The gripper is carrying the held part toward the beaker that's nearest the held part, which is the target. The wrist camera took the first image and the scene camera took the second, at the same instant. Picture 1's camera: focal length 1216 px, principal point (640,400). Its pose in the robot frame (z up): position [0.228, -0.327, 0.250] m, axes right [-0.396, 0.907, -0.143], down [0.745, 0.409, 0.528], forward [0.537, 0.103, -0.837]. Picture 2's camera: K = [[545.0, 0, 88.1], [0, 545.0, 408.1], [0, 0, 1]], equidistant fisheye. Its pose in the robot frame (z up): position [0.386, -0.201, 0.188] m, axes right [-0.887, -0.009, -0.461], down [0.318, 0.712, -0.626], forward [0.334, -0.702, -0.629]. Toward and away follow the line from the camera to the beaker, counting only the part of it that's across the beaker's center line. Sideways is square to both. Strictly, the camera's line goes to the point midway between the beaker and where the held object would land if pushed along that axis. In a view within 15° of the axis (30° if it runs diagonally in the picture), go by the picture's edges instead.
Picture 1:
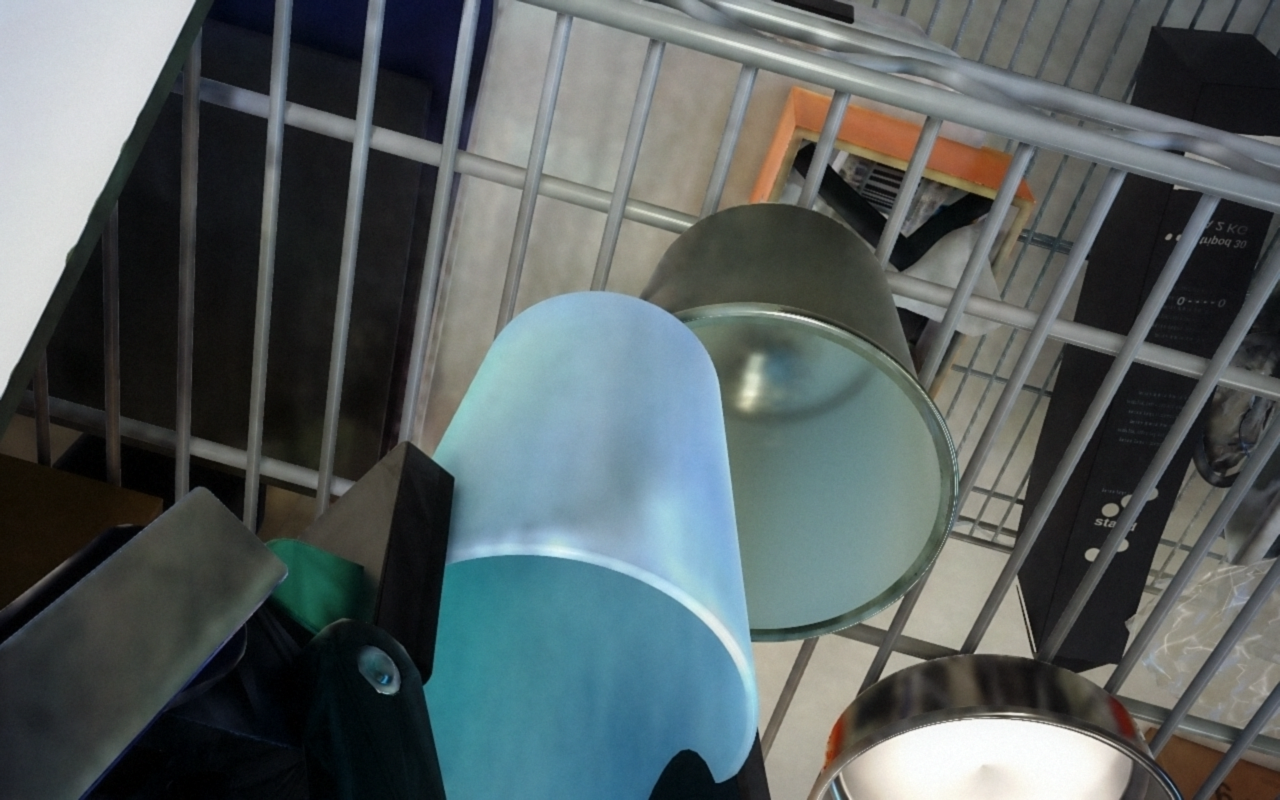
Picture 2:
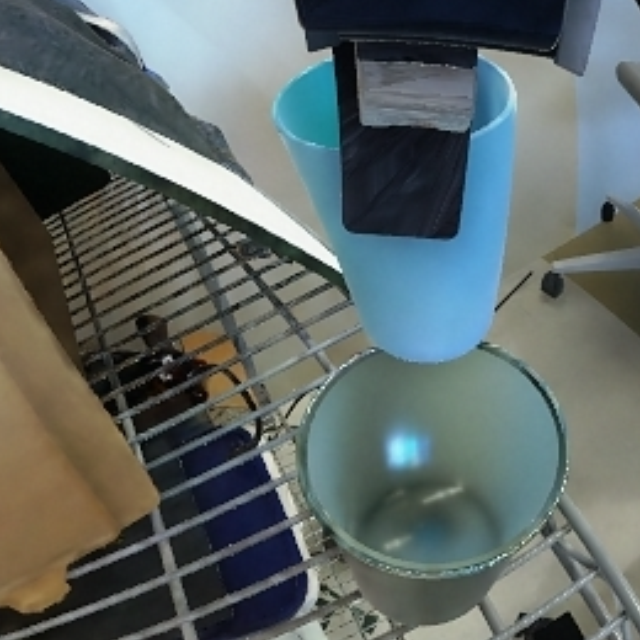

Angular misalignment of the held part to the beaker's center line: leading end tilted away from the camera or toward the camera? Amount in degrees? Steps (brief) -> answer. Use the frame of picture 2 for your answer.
Leading end at (426,309)
20 mm back along its center line: (422,255)
If it were straight, that would be at (420,251)
The difference has a component of 4.2 px toward the camera
At about 2.3 px/mm, that's 4.2 / 2.3 = 1.8 mm
Its rear end leans asin(1.8 / 20) = 5° that way, so its leading end points away from the camera
Final answer: 5° away
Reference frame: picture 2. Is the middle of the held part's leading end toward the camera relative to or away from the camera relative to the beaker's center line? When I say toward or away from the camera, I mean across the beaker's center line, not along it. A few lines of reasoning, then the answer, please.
Picture 2: leading end at (426,309), beaker at (433,436)
Picture 1: leading end at (601,391), beaker at (748,490)
Let g be the gap along the axis, d the offset away from picture 2's camera, and s the offset to the right in picture 2
s ≈ -0.9 mm
In picture 2 it looks 35.1 mm out along the axis: 0.59 g + 0.81 d = 35.1
In picture 1 it looks -13.4 mm out along the axis: 0.59 g - 0.57 d - 0.57 s = -13.4
Solving: g = 10.7 mm, d = 35.5 mm
Final answer: Away
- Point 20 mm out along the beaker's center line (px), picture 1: (740,561)
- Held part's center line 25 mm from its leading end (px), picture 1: (585,486)
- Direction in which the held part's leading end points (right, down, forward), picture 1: [0.07, -0.58, 0.81]
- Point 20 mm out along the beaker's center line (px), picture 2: (433,383)
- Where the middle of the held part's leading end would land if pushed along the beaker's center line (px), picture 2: (428,336)
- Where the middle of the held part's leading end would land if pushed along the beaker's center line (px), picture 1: (611,359)
